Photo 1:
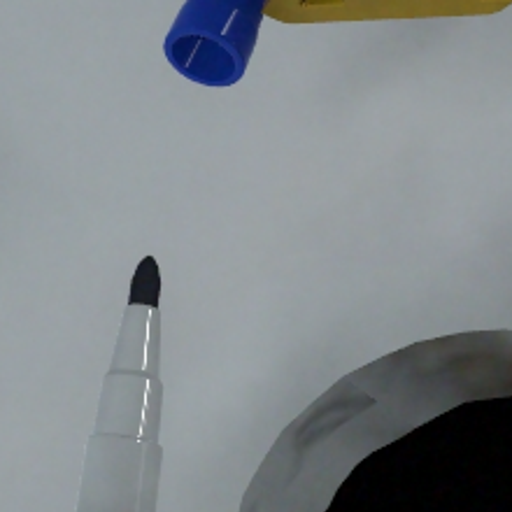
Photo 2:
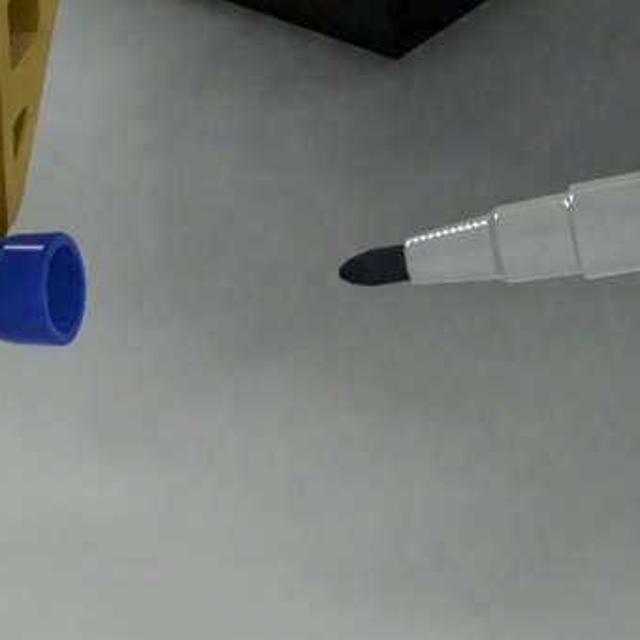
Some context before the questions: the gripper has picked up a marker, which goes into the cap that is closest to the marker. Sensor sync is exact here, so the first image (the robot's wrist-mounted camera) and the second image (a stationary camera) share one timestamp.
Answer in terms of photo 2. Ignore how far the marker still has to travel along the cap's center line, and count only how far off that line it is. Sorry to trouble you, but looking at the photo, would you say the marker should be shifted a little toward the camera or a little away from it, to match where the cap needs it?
toward
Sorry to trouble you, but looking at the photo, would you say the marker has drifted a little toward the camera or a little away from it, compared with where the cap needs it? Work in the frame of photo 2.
away
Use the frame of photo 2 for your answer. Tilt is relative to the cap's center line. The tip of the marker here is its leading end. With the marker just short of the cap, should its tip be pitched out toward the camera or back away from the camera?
Back away from the camera
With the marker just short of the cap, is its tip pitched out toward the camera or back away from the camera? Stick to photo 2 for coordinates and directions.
Out toward the camera
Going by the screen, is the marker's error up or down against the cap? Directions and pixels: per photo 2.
The error is up on the screen.
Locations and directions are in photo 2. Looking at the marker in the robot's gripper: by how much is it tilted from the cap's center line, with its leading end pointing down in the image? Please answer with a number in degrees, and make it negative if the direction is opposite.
9
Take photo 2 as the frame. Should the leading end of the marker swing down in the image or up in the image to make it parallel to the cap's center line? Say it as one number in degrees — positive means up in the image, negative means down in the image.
9
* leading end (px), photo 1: (149, 256)
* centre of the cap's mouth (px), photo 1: (202, 59)
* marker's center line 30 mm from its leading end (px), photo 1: (124, 448)
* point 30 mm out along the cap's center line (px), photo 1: (129, 219)
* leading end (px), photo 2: (338, 273)
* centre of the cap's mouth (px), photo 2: (64, 289)
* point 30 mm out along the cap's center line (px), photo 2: (295, 288)
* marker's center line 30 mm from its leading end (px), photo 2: (585, 230)
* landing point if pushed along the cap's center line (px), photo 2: (81, 275)
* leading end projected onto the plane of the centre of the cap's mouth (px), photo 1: (229, 77)
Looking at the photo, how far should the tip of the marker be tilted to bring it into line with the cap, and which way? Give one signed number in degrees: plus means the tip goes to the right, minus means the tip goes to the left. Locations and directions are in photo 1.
15°
